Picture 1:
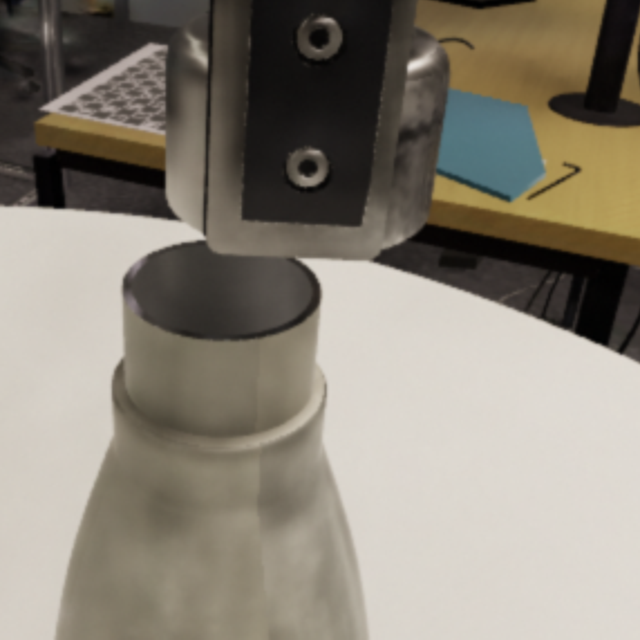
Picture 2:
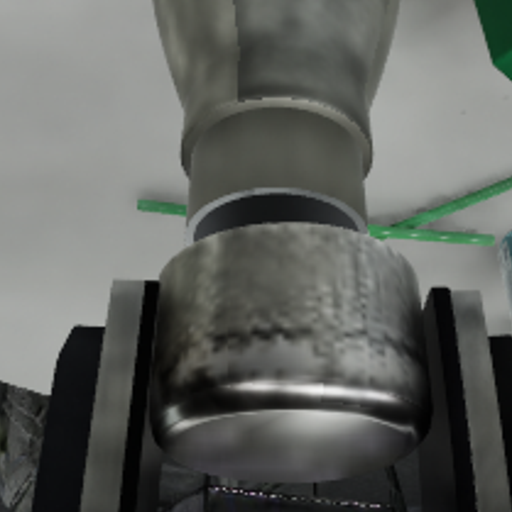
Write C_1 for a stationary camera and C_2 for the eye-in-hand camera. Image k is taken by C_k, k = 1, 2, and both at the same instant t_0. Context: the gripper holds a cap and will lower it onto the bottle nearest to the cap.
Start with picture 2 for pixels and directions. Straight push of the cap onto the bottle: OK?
No. Shift the cap 1.7 mm left and 10.8 mm farther from the camera. Then slide it straight on.

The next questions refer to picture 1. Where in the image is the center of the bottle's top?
(221, 284)

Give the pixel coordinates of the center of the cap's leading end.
(296, 203)

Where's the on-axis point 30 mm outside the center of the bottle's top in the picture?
(227, 105)

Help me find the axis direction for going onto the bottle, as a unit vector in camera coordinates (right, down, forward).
[-0.03, 0.89, 0.46]

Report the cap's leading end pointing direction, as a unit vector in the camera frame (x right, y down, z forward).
[-0.04, 0.89, 0.45]

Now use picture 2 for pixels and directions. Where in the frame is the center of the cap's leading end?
(287, 288)

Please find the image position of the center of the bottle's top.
(276, 243)

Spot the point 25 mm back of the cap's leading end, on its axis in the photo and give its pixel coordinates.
(288, 442)

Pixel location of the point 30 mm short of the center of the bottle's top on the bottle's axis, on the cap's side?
(277, 402)

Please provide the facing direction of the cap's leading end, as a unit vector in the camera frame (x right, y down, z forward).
[0.00, -0.68, 0.73]

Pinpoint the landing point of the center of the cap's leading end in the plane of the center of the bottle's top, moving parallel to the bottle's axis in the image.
(286, 207)

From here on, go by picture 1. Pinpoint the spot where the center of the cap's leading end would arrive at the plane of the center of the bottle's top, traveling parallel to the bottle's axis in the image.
(289, 292)
